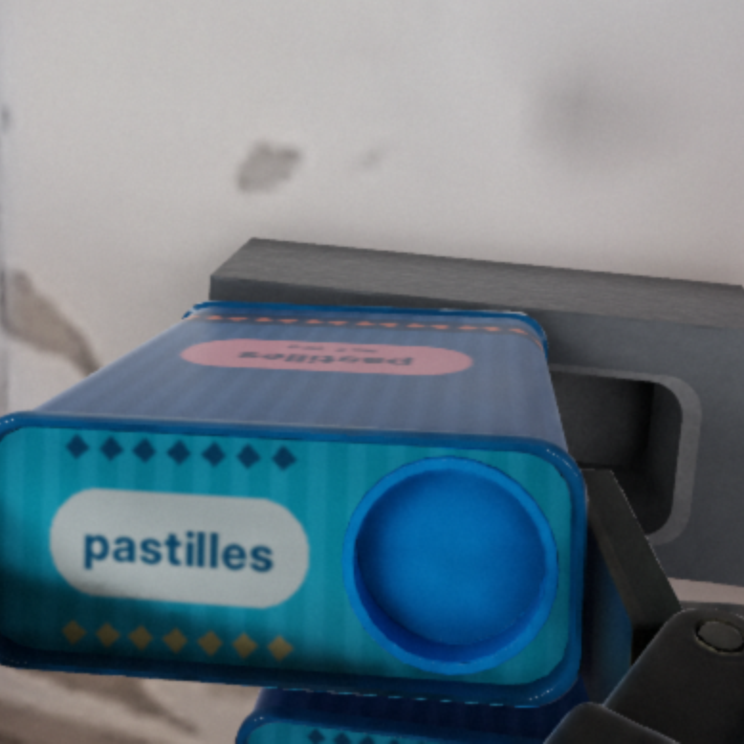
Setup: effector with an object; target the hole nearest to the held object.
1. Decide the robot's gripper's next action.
Tilt the object's tail end 7 degrees further from the camera, pivoting on its leading end. Twist it 4 degrees clockwise, as seen from its tail end. Move the object 30.2 mm to the right and 9.2 mm further from the camera. Then guide it straight in.
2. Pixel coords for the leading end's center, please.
[360, 381]
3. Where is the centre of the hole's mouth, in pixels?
[486, 441]
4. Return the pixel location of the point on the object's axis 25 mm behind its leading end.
[343, 413]
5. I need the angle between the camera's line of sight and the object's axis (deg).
16
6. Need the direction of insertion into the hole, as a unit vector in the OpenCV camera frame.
[0.10, -0.12, 0.99]
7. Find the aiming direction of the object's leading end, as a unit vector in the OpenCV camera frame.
[0.10, 0.00, 1.00]
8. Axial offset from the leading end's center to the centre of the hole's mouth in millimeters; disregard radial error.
3.6 mm
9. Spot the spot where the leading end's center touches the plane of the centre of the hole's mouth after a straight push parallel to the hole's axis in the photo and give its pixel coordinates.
[362, 376]
